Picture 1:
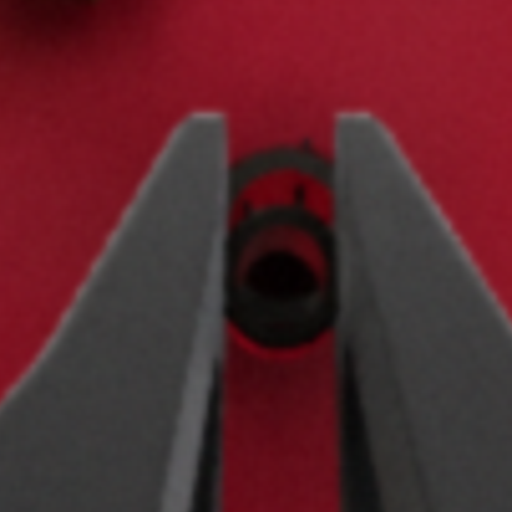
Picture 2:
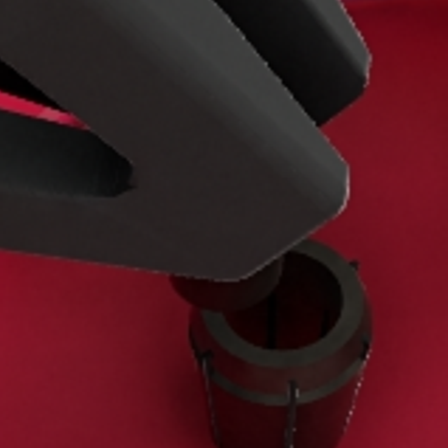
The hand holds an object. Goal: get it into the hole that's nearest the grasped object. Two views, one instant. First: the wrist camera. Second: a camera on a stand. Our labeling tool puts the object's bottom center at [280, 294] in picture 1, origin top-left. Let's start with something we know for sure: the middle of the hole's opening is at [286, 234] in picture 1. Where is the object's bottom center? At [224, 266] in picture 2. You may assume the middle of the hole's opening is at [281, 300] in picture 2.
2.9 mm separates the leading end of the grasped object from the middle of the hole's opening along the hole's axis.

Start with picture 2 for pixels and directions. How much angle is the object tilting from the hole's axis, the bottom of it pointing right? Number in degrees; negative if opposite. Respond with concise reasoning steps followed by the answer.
Bottom at [224, 266]
10 mm back along its center line: [222, 189]
If it were straight, that would be at [225, 187]
The difference has a component of 2.3 px left
At about 12.83 px/mm, that's 2.3 / 12.83 = 0.2 mm
Its back end leans asin(0.2 / 10) = 1° that way, so its bottom points right
Answer: 1
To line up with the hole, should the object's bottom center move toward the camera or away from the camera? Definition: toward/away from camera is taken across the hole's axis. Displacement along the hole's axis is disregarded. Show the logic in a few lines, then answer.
Bottom at [224, 266], hole at [281, 300]
Gap along the axis ≈ 2.9 mm
Pushed straight in, it lands at [224, 288]
Its miss has a component of 11.0 px away from the camera
Scale that way ≈ 9.78 px/mm
Offset = 11.0 / 9.78 = 1.1 mm
Answer: Toward
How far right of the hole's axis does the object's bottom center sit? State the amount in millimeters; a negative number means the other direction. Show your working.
Bottom at [224, 266], hole at [281, 300]
Gap along the axis ≈ 2.9 mm
Pushed straight in, it lands at [224, 288]
Its miss has a component of 57.4 px left
Scale that way ≈ 12.0 px/mm
Offset = 57.4 / 12.0 = 4.8 mm
Answer: -4.8
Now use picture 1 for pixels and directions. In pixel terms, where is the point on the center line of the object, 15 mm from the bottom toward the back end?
[281, 274]
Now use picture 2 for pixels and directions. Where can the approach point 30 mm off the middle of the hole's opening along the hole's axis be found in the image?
[293, 40]
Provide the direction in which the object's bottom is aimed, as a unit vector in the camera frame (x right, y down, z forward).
[0.06, 0.41, 0.91]
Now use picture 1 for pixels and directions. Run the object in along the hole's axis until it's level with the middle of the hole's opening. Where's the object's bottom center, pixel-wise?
[280, 297]
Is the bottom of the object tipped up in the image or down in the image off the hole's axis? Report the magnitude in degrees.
Up, 1 deg
